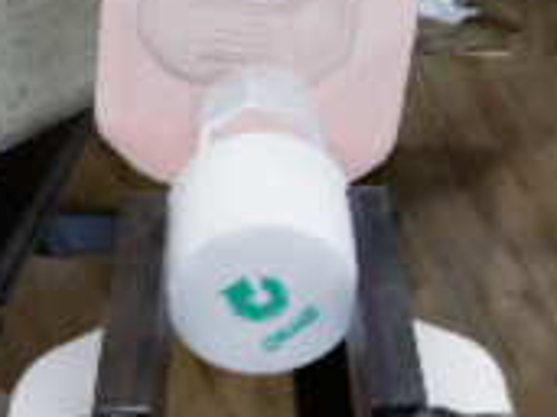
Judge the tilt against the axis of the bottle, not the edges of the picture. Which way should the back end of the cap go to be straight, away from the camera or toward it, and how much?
Toward the camera, 8 degrees.
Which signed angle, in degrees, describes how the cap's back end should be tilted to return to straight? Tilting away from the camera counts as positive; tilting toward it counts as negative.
-8°
